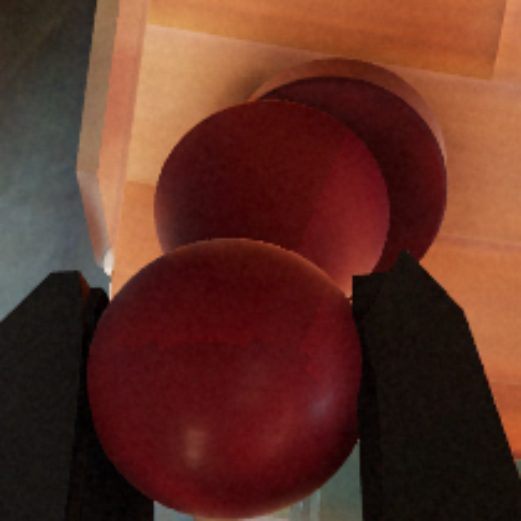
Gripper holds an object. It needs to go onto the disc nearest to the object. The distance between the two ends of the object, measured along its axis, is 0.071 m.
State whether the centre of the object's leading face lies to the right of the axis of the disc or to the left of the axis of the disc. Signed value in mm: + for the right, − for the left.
-9.1
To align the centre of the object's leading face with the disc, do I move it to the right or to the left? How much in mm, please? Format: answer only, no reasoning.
9.1 mm right
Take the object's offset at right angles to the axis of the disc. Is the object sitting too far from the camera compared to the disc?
Yes
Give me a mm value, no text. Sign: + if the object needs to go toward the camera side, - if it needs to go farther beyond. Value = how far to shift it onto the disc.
3.7
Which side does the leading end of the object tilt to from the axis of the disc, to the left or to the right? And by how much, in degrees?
1° right
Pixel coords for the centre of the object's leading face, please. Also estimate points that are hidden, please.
[271, 212]
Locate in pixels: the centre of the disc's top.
[328, 195]
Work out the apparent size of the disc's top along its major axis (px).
243
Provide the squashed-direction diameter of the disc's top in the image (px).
226
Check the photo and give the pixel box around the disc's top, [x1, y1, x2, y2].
[206, 76, 449, 305]
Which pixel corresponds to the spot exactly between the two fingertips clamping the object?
[237, 298]
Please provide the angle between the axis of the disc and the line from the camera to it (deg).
19
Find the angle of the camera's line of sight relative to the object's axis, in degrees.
20
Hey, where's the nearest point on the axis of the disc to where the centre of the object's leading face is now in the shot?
[328, 196]
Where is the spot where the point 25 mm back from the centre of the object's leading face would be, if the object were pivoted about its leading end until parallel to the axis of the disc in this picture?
[259, 272]
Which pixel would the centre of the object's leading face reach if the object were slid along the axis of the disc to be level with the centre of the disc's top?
[271, 211]
